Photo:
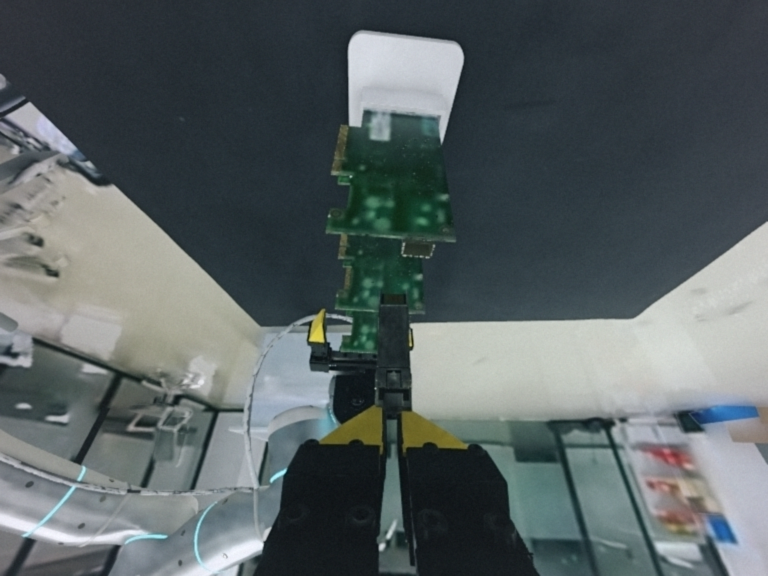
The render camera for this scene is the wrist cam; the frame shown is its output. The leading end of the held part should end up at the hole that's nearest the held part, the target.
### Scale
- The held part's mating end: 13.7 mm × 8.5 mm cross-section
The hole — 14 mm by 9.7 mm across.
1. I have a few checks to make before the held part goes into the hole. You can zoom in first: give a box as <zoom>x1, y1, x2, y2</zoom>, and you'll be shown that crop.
<zoom>330, 220, 530, 420</zoom>
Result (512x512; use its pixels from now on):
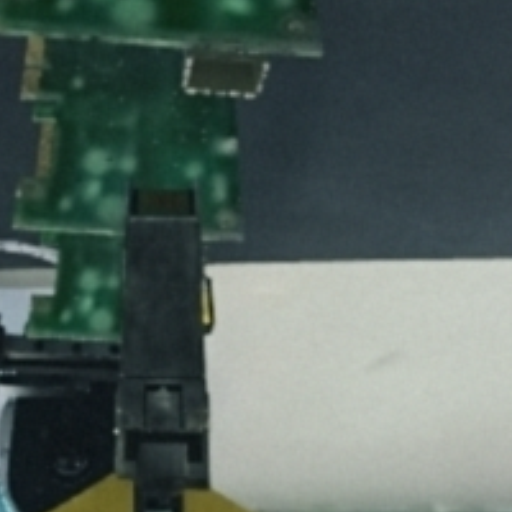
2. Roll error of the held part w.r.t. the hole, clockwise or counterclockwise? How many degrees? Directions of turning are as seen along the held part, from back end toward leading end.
Counterclockwise, 7 degrees
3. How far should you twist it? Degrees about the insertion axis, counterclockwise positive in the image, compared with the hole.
-7
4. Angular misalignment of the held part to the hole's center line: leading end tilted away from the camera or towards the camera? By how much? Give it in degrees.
Away, 4 degrees
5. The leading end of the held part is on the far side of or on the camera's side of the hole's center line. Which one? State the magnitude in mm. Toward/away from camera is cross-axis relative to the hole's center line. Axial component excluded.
Far side, 8 mm
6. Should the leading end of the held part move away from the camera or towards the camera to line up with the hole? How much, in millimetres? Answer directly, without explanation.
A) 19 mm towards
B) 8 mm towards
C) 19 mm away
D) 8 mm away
B
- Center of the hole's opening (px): [224, 76]
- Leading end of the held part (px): [163, 185]
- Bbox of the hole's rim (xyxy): [185, 56, 265, 94]
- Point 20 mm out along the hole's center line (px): [229, 161]
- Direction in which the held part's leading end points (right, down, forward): [0.02, -0.79, 0.61]
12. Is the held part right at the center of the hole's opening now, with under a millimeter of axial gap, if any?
No
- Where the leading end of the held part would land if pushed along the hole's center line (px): [164, 103]
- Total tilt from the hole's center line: 4 degrees
